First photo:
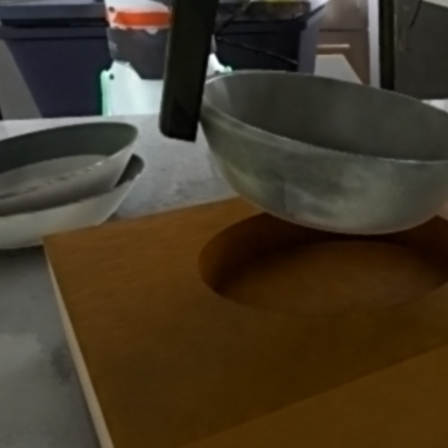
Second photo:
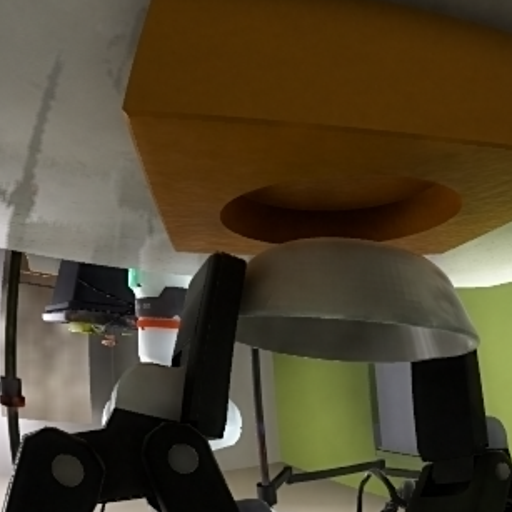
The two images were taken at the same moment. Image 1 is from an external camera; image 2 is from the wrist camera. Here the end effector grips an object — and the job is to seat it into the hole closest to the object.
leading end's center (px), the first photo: (330, 198)
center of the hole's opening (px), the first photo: (336, 246)
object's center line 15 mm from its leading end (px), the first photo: (340, 140)
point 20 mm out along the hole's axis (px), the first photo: (332, 171)
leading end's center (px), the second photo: (348, 266)
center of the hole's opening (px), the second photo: (341, 220)
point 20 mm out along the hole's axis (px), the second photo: (346, 290)
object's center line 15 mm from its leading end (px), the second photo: (344, 319)
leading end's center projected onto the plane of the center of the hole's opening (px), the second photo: (345, 220)
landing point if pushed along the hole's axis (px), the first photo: (332, 247)
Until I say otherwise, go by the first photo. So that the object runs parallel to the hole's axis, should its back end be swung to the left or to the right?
left
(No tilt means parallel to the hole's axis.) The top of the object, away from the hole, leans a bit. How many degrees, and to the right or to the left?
13° to the right
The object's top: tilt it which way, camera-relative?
Away from the camera.
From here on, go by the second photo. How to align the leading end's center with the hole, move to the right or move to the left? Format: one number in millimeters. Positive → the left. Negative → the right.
1
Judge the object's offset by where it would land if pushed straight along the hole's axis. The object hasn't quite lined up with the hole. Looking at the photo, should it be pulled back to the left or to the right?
It should be pulled back to the left.
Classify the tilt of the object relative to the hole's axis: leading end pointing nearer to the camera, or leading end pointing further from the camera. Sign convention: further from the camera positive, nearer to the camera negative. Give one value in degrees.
10
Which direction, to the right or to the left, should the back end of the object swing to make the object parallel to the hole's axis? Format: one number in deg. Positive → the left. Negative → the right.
-8
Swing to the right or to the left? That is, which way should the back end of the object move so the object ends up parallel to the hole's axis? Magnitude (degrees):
8° right
